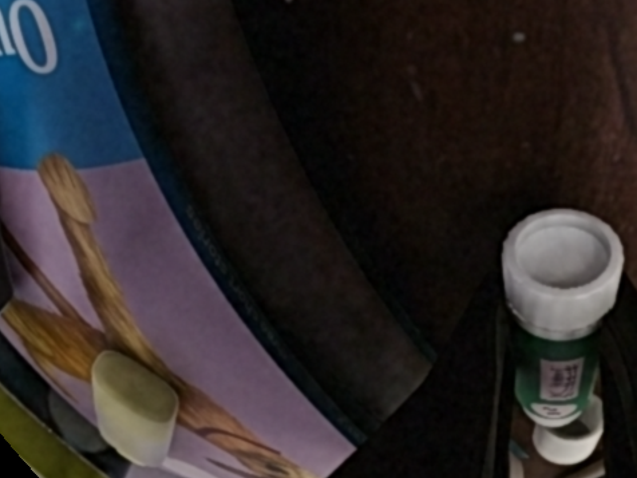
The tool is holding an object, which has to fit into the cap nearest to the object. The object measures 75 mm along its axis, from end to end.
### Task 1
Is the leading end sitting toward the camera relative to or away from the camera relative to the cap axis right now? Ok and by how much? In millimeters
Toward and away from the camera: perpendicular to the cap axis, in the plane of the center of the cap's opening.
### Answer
Toward, 4.2 mm

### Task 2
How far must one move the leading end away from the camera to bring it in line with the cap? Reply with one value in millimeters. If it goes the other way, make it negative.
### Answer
4.2

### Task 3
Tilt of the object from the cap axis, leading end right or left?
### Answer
Right

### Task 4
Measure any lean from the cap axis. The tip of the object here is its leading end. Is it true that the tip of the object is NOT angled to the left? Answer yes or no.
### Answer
yes

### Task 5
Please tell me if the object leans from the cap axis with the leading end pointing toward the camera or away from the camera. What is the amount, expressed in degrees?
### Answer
Away, 10°

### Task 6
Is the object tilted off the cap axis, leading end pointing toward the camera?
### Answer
No

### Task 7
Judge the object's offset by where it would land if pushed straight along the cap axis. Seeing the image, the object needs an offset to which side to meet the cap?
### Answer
The right

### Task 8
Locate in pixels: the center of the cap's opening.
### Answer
[573, 413]

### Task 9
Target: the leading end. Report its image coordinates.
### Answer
[552, 403]

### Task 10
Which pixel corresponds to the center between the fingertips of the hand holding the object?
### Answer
[557, 293]

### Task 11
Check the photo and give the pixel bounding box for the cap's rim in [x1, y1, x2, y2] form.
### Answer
[544, 390, 602, 436]

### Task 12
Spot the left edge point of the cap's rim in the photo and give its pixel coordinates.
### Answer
[544, 405]

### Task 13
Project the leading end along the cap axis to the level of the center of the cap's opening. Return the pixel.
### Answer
[548, 419]

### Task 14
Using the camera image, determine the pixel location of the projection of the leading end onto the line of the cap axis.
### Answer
[578, 396]
